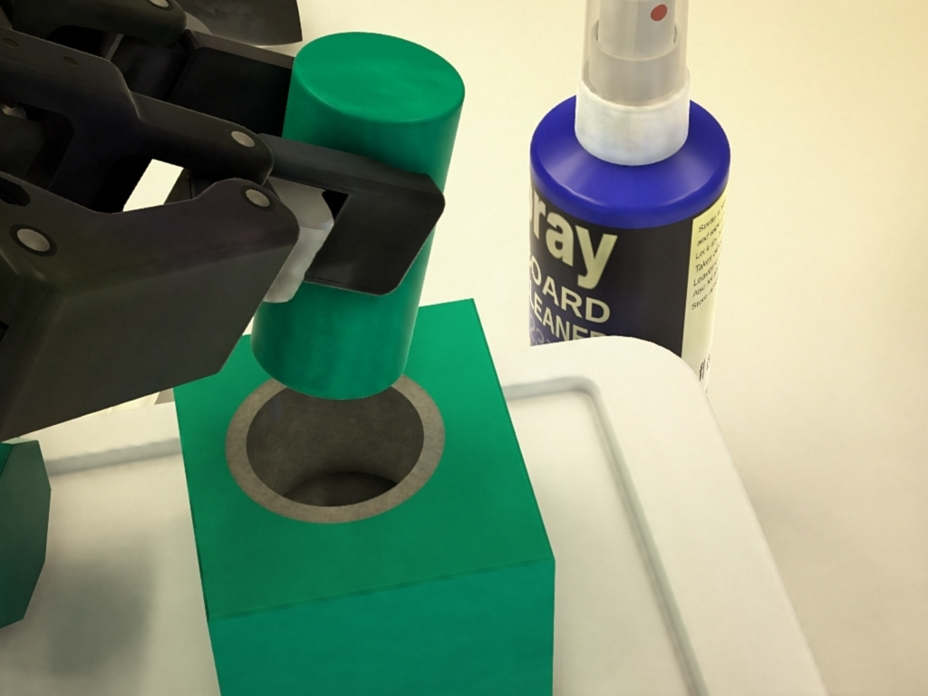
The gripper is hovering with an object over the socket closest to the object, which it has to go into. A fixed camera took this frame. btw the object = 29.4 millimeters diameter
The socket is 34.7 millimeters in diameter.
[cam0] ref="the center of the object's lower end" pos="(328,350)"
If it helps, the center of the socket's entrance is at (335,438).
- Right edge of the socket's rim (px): (423,429)
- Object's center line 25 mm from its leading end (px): (348,242)
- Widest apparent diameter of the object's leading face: 158 px
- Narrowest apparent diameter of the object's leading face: 96 px
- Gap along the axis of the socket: 23.8 mm
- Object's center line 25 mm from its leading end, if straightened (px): (318,251)
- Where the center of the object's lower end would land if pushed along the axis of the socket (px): (336,436)
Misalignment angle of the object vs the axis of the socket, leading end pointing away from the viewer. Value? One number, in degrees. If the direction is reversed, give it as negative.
-6
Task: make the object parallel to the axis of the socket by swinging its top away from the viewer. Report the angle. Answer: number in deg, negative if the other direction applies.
-6
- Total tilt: 14°
